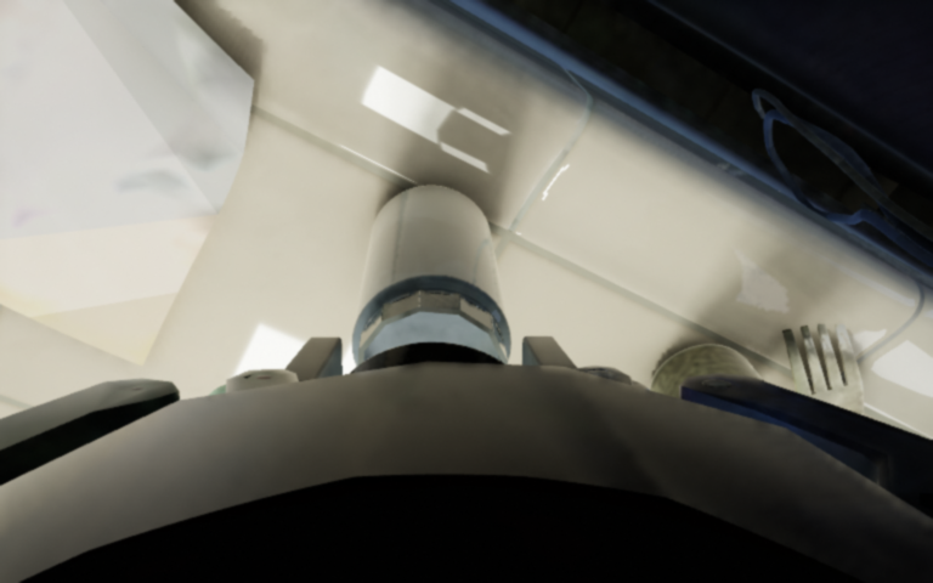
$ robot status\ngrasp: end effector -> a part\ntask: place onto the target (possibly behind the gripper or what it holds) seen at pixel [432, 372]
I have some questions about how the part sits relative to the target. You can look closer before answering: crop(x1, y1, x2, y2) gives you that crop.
crop(240, 120, 690, 570)
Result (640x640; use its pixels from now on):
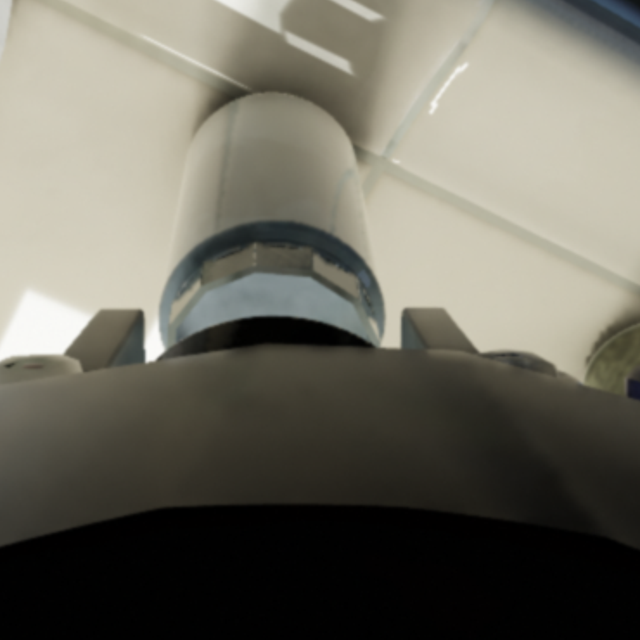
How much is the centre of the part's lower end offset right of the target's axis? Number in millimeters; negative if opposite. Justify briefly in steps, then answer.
Leading end at (273, 441), target at (272, 359)
Gap along the axis ≈ 31.4 mm
Pushed straight on, it lands at (272, 325)
Its miss has a component of 0.0 px left
Scale that way ≈ 5.71 px/mm
Offset = 0.0 / 5.71 = 0.0 mm
Final answer: 0.0
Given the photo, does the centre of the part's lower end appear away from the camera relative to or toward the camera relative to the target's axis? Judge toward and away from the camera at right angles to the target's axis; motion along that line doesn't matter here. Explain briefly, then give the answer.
Leading end at (273, 441), target at (272, 359)
Gap along the axis ≈ 31.4 mm
Pushed straight on, it lands at (272, 325)
Its miss has a component of 33.9 px toward the camera
Scale that way ≈ 4.78 px/mm
Offset = 33.9 / 4.78 = 7.1 mm
Final answer: toward
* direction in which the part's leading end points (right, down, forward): [-0.04, -0.48, 0.88]
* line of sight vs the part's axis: 40 degrees
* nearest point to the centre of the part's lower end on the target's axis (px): (273, 479)
